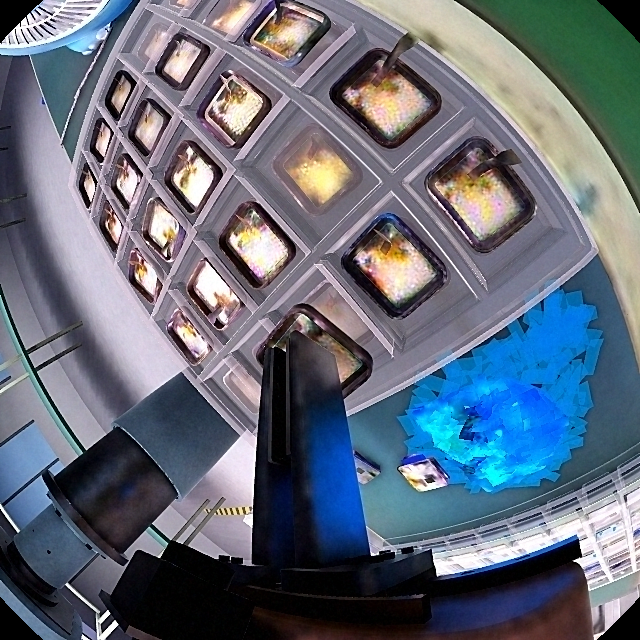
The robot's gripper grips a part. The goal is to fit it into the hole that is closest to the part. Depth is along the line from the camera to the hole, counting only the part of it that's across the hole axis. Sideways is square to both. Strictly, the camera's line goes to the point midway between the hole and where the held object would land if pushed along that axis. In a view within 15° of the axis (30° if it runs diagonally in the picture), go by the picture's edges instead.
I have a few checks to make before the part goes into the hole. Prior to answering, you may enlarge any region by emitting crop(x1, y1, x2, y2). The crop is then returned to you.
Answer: crop(210, 230, 490, 510)
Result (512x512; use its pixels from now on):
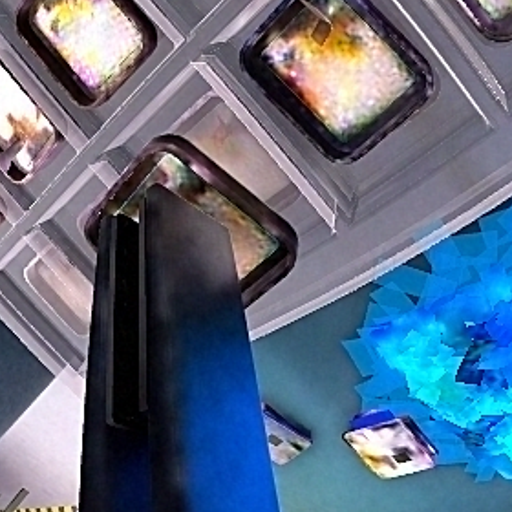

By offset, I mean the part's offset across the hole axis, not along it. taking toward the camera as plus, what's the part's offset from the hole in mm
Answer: +8 mm

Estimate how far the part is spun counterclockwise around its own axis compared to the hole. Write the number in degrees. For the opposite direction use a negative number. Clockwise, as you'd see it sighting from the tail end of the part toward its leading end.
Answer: +7

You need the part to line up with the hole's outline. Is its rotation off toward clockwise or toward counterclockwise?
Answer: It's off toward counterclockwise.

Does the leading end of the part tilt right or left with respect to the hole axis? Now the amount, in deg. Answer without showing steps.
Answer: Left, 8 degrees

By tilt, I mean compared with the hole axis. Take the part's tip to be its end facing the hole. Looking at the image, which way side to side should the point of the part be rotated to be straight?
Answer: Right

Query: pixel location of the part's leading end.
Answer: [193, 228]

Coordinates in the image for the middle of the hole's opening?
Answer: [208, 193]

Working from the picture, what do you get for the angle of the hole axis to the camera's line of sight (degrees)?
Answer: 36 degrees

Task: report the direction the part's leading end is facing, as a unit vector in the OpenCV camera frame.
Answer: [0.24, -0.42, 0.87]

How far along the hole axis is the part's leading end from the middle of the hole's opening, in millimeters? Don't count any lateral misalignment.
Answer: 27 mm

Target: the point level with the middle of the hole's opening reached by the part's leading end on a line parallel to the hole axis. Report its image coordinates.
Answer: [231, 183]

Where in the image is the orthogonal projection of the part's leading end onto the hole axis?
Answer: [168, 237]

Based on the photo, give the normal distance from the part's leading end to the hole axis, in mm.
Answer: 9 mm
